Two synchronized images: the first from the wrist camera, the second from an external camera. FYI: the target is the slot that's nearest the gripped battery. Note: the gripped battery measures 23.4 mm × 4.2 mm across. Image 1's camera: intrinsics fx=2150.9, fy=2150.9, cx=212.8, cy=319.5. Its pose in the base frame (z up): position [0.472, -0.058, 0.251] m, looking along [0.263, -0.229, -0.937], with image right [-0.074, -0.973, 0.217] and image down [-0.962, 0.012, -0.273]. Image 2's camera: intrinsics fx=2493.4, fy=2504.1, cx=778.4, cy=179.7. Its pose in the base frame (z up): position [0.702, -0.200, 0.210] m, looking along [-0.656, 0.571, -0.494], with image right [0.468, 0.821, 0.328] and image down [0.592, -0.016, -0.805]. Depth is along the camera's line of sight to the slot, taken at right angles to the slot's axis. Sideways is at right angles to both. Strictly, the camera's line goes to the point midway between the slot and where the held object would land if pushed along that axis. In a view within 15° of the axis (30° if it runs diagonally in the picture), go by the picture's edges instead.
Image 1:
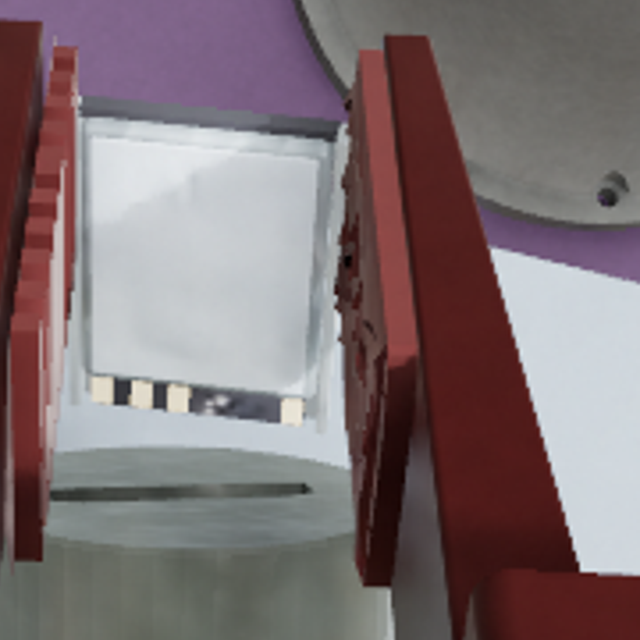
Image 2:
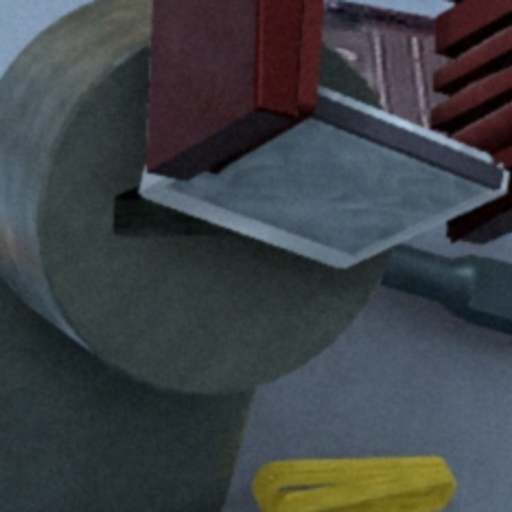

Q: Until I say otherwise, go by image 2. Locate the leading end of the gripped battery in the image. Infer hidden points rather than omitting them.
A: (245, 219)

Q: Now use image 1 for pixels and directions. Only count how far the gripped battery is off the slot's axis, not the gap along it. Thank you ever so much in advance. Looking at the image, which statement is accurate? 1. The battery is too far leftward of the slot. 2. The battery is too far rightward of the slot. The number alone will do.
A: 2

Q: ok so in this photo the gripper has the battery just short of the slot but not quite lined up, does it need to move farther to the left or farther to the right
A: farther to the left

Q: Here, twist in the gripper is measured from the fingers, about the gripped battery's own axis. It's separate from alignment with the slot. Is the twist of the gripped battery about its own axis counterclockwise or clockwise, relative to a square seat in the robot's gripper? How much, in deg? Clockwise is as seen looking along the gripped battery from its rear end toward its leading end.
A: clockwise, 8°

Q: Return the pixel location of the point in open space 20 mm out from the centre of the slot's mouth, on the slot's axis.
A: (185, 275)

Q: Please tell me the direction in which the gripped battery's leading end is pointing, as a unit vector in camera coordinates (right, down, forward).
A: [-0.03, 0.81, 0.59]

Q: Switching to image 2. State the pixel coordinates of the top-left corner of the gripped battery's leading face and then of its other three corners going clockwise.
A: (143, 165), (349, 241), (344, 270), (136, 195)

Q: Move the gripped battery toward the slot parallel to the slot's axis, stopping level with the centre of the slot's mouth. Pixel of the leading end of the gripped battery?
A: (217, 203)

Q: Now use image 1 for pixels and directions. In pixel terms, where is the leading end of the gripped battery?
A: (199, 412)

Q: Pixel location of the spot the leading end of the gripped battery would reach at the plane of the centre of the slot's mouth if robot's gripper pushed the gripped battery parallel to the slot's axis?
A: (197, 493)

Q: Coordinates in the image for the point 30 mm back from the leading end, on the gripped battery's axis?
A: (208, 126)

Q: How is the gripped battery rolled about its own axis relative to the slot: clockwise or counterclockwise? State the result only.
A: clockwise

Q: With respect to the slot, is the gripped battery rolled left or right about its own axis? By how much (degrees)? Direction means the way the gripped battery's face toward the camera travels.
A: left, 21°

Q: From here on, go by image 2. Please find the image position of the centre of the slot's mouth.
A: (230, 209)

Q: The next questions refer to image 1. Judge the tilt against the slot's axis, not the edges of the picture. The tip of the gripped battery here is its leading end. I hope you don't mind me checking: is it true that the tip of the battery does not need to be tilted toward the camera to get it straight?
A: No

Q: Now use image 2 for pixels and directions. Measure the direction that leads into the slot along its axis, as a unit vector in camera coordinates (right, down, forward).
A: [-0.56, -0.20, 0.80]

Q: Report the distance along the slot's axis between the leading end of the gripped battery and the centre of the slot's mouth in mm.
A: 7.5 mm

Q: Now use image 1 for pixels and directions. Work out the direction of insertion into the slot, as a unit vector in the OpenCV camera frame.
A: [-0.03, 0.99, 0.16]

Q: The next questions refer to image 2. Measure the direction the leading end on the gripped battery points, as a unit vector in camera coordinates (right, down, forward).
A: [-0.63, 0.26, 0.74]

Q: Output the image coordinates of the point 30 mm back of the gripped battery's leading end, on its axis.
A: (399, 138)

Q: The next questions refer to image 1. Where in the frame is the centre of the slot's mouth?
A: (180, 492)

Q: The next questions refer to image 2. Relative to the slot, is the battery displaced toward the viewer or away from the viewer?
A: Toward the viewer

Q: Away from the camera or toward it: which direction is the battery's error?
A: Toward the camera.
